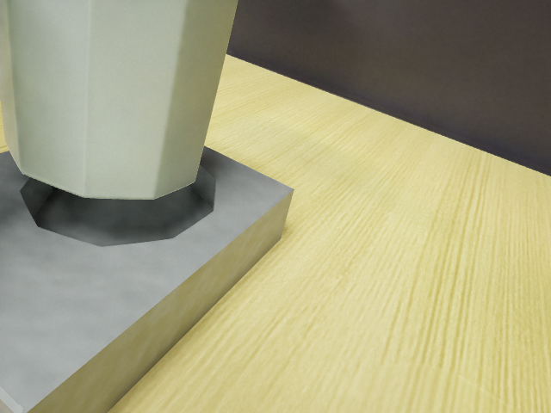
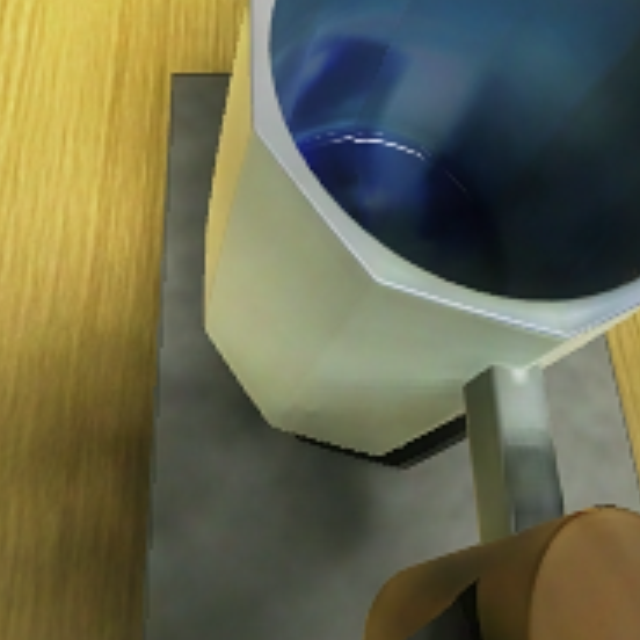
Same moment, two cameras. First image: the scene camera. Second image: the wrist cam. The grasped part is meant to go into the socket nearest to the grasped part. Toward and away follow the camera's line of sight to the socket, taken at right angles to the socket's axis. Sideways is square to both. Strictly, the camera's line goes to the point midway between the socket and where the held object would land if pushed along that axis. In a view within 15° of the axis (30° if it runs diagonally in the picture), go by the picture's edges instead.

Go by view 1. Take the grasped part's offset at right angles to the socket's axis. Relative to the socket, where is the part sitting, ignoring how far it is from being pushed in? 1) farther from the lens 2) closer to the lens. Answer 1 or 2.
1
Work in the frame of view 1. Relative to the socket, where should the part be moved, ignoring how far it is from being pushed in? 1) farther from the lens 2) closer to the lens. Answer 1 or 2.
2
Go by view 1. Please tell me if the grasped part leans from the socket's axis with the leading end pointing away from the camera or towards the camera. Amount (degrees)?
Towards, 1°
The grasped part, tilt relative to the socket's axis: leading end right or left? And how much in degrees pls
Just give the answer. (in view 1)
Left, 7°
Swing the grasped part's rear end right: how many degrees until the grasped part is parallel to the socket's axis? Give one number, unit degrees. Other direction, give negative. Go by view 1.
-7
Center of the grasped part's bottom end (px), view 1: (113, 152)
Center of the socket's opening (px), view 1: (128, 184)
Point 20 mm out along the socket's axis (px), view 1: (126, 147)
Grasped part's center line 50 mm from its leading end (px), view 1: (122, 40)
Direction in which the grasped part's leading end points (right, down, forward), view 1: [-0.30, 0.81, 0.51]
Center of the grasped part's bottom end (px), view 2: (361, 266)
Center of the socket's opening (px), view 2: (388, 277)
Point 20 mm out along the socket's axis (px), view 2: (403, 261)
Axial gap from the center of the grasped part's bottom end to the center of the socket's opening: 13.3 mm
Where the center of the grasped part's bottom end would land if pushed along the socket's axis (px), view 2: (352, 276)
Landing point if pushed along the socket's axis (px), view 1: (115, 176)
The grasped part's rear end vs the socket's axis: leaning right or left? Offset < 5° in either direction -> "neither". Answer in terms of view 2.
neither
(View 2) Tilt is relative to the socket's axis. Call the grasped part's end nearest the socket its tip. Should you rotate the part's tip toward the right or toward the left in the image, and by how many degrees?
Toward the right, 3°
